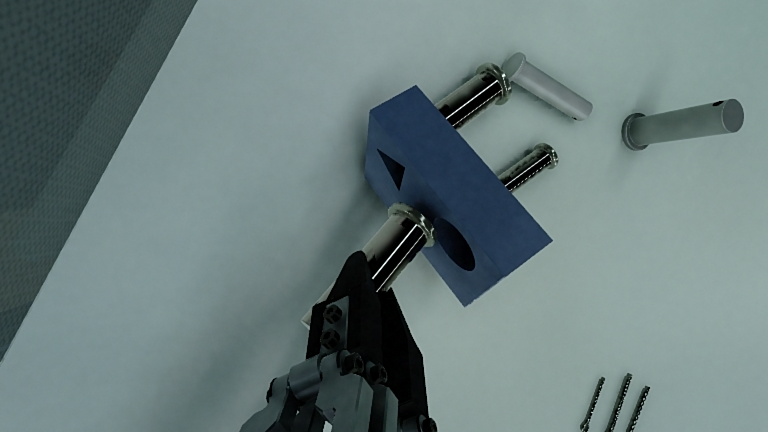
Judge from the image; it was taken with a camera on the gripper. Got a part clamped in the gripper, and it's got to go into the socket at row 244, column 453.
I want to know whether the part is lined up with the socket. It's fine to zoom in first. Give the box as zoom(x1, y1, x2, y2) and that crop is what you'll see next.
zoom(330, 100, 550, 320)
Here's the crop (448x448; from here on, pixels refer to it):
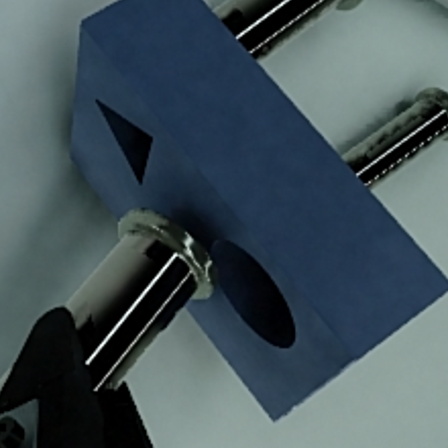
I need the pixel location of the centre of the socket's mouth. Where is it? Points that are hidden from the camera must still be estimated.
[251, 294]
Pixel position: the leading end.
[173, 247]
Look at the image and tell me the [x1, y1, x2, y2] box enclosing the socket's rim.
[210, 239, 295, 348]
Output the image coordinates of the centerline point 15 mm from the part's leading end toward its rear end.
[131, 297]
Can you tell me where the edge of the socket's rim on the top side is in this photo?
[214, 241]
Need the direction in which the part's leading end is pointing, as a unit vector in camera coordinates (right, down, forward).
[0.62, -0.70, 0.36]
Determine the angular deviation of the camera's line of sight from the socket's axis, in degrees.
68
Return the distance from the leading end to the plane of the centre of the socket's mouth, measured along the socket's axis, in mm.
5.6
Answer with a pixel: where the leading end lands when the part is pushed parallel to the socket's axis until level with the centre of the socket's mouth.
[193, 234]
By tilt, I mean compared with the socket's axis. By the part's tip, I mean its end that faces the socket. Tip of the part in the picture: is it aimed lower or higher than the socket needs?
higher
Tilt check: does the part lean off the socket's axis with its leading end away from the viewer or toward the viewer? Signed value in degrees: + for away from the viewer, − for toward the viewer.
4
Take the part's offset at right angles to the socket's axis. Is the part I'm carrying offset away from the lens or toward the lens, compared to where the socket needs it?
It's offset away from the lens.
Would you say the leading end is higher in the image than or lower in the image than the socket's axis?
higher
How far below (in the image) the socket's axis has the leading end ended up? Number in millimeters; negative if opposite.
-17.7
